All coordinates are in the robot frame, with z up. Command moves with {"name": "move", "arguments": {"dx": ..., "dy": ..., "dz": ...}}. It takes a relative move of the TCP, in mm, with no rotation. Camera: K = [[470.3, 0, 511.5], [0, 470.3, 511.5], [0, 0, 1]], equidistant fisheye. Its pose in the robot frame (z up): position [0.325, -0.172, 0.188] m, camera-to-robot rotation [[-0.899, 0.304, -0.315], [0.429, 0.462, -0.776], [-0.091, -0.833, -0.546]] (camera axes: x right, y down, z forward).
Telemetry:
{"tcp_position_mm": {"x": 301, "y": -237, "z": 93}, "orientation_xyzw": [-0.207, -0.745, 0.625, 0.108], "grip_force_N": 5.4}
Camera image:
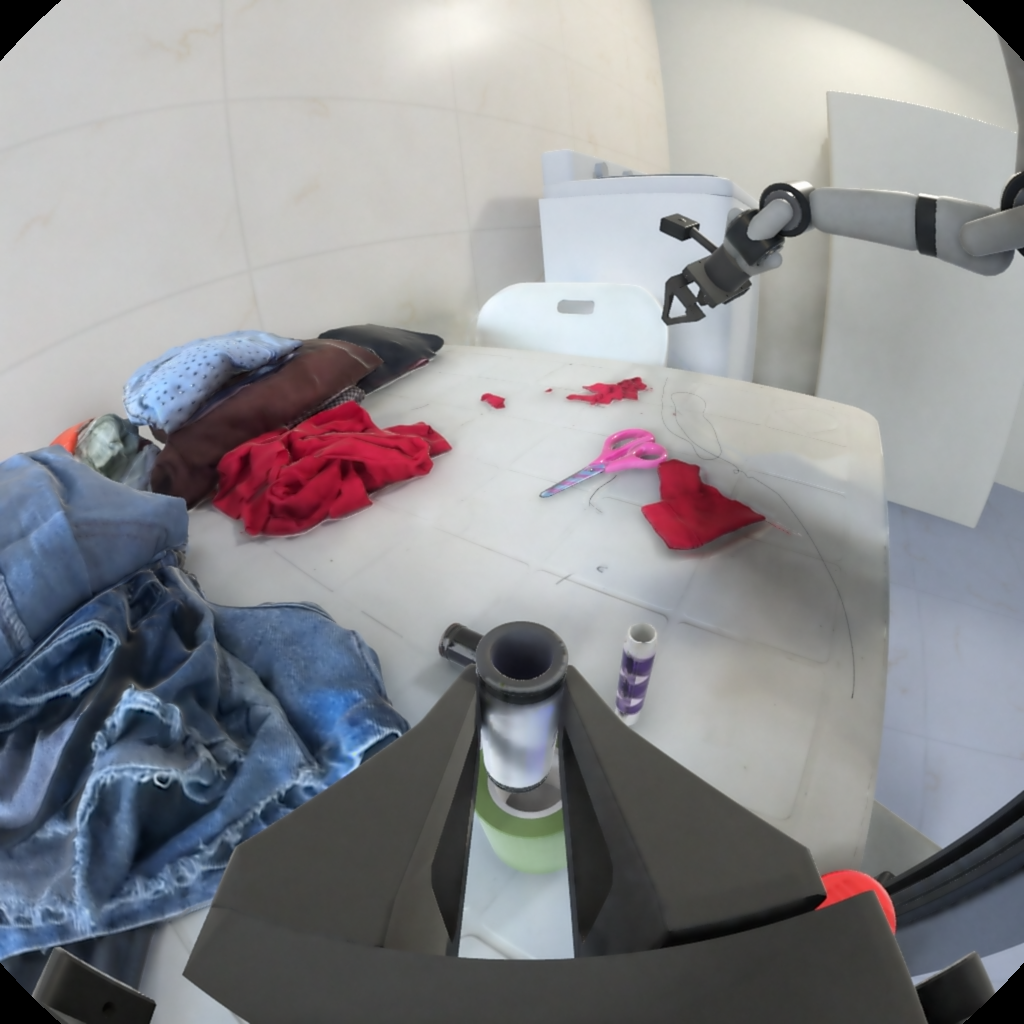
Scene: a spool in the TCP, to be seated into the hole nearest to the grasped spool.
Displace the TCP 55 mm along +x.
{"name": "move", "arguments": {"dx": 55, "dy": 0, "dz": 0}}
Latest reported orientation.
[-0.207, -0.745, 0.625, 0.108]
